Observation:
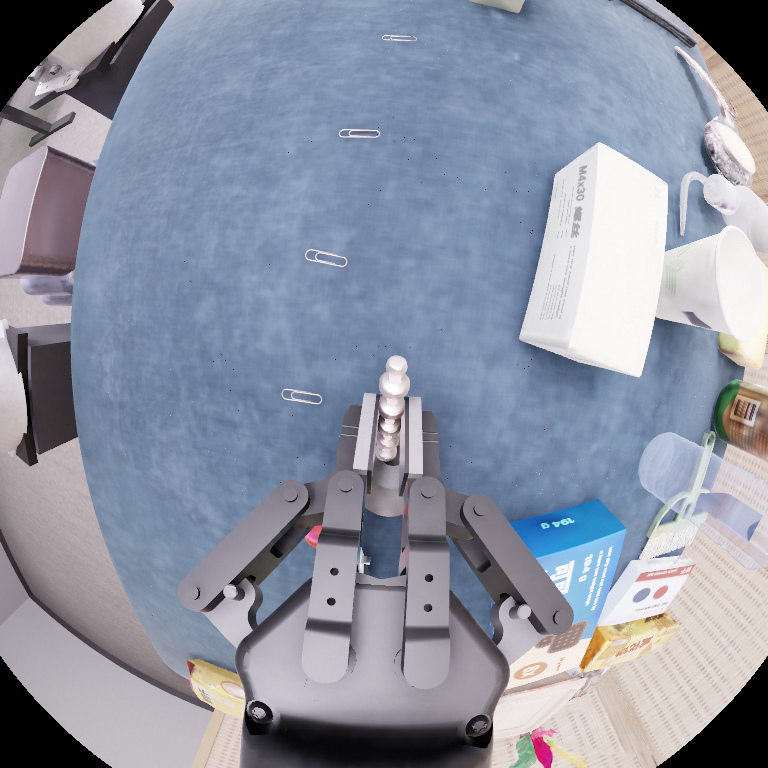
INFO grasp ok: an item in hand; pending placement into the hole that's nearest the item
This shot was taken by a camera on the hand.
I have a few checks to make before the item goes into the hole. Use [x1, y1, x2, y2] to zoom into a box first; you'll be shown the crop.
[340, 420, 450, 530]
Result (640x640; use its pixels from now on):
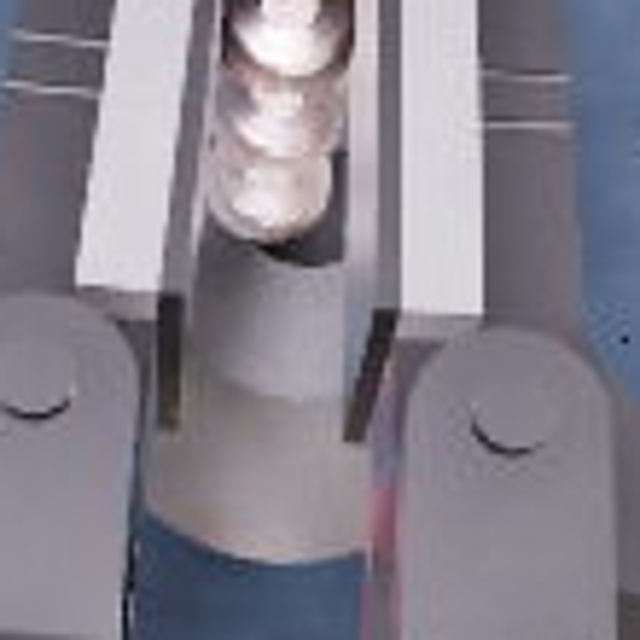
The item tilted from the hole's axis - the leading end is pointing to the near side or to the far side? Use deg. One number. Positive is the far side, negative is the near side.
12
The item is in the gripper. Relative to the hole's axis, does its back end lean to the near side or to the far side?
Near side
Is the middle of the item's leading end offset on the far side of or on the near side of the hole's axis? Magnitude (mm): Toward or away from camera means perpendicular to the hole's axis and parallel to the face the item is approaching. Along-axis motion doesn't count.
Near side, 2 mm
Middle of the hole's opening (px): (309, 203)
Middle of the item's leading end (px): (266, 188)
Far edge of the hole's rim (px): (315, 143)
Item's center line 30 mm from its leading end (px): (284, 44)
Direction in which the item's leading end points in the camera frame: [-0.04, 0.57, 0.82]
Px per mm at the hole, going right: 10.4
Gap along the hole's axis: 4 mm
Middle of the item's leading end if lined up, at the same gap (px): (312, 178)
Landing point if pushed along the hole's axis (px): (264, 212)
